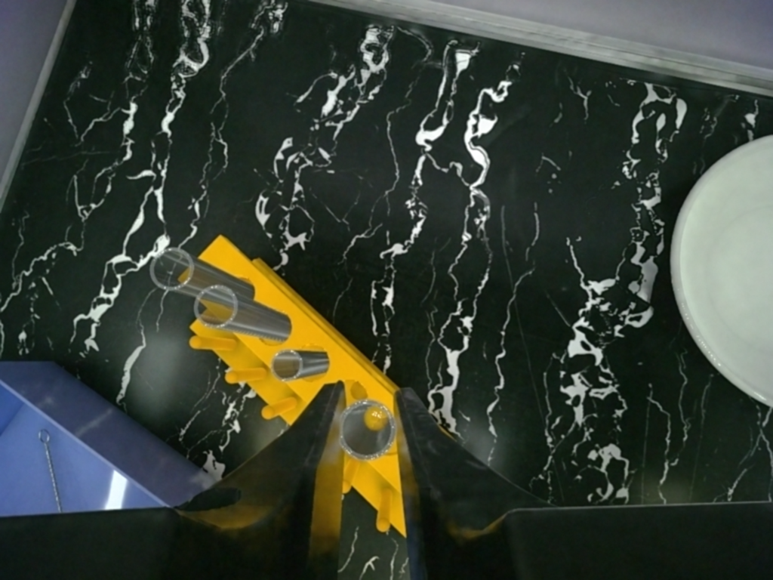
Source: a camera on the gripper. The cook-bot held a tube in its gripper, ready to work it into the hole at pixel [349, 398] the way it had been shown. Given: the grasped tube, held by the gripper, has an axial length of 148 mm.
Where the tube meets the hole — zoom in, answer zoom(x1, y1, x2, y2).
zoom(340, 360, 480, 500)
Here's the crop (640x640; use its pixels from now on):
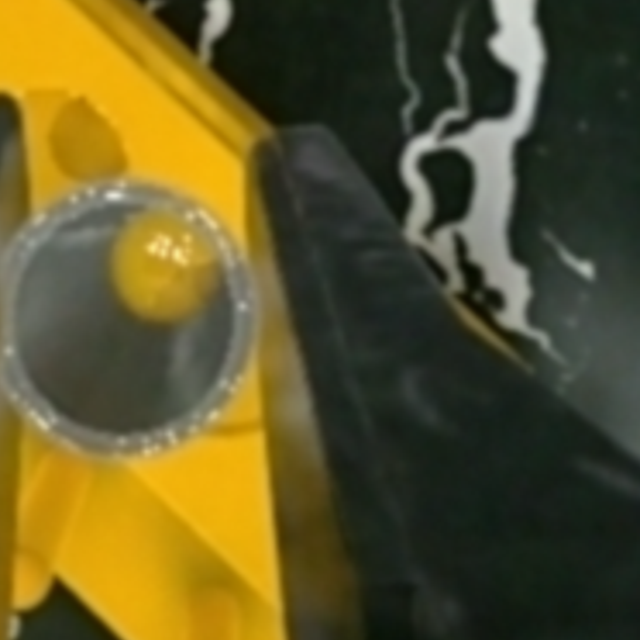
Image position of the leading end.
(168, 263)
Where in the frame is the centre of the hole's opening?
(45, 177)
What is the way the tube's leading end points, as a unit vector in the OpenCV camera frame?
[0.00, 0.23, 0.97]
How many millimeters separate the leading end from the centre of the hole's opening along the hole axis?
Unclear when looking along the axis: about 0 to 26 mm. A side view would settle it.
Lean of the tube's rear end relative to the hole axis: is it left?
No
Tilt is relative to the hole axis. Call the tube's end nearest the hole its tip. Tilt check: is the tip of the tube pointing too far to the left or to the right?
left
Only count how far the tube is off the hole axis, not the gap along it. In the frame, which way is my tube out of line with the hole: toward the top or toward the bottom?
bottom
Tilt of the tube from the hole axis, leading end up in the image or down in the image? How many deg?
6 degrees down
